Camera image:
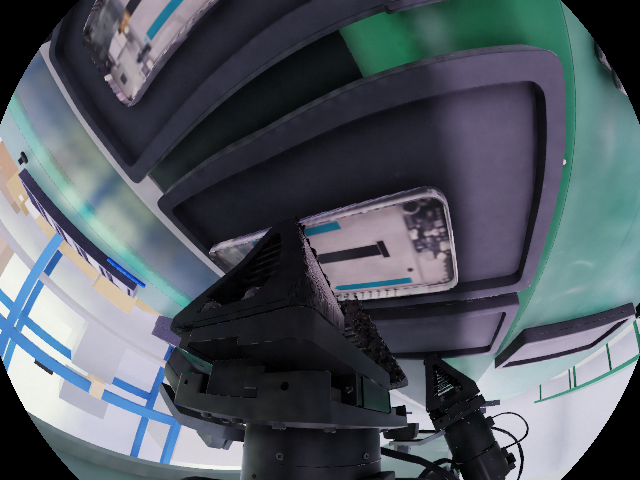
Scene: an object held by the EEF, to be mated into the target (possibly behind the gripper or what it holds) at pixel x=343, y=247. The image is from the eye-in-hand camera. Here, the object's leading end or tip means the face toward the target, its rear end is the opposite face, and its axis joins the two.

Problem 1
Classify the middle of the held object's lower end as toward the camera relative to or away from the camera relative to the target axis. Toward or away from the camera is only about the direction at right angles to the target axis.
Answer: away

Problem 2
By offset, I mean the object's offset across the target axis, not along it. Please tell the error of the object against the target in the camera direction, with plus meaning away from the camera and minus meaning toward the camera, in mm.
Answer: +18.6 mm

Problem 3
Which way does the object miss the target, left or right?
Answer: left

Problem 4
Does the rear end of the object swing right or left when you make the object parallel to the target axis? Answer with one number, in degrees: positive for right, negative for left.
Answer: 1

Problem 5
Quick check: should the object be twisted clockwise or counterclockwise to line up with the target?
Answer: clockwise

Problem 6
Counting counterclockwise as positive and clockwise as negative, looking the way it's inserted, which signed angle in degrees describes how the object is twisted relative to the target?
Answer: 2°

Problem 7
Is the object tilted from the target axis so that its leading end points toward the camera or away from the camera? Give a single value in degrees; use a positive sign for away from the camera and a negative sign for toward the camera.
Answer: 1

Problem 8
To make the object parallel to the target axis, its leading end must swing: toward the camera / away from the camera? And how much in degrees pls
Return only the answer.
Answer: toward, 1°

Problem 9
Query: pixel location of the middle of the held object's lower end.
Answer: (320, 262)

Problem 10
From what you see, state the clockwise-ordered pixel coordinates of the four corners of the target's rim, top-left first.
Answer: (168, 210), (543, 78), (519, 283), (269, 304)

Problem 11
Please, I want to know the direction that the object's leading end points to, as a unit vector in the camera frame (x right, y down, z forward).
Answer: [0.23, -0.73, 0.65]

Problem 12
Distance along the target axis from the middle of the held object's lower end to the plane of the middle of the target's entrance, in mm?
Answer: 1.8 mm

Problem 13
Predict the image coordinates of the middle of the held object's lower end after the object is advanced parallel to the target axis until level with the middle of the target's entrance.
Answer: (321, 260)

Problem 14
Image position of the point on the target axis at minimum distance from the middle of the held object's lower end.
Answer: (342, 249)
